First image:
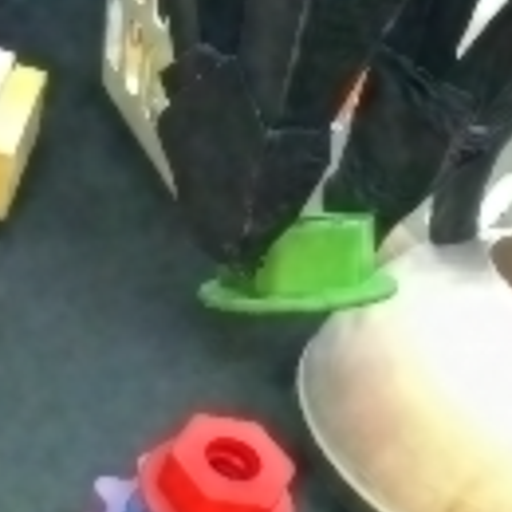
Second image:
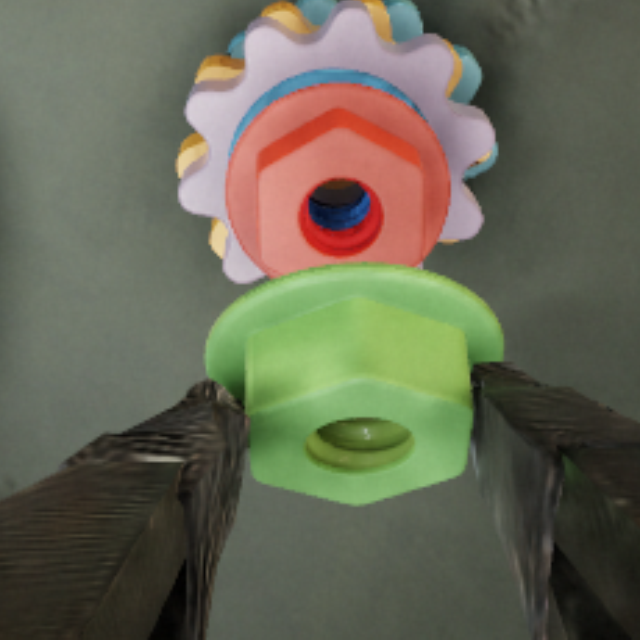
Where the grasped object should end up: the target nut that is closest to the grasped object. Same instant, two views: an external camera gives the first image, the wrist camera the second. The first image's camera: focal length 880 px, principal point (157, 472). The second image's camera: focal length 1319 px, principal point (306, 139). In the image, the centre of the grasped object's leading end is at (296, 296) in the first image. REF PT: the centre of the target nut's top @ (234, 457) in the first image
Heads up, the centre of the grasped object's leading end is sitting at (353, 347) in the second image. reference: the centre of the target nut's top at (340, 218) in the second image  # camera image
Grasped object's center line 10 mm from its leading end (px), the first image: (296, 238)
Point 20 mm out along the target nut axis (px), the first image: (266, 383)
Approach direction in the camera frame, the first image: [-0.25, 0.68, 0.69]
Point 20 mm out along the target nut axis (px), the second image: (346, 271)
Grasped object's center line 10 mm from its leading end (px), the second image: (358, 423)
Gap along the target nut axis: 39 mm
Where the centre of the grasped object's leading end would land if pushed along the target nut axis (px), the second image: (340, 230)
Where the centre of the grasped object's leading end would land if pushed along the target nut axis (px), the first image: (229, 451)
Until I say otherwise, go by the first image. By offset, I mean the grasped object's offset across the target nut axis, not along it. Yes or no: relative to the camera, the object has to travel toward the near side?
Yes
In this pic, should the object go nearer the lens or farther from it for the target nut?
Nearer
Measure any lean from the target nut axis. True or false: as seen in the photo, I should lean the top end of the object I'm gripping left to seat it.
False
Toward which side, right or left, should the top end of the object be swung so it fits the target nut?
right
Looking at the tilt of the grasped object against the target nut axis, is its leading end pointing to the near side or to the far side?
Near side
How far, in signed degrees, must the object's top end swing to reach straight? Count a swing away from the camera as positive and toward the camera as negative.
-19.1°
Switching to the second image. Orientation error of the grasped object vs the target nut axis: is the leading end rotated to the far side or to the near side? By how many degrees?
Near side, 30.3°
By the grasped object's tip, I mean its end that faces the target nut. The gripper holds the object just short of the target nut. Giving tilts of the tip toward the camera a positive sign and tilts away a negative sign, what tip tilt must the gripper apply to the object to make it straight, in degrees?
-30.3°
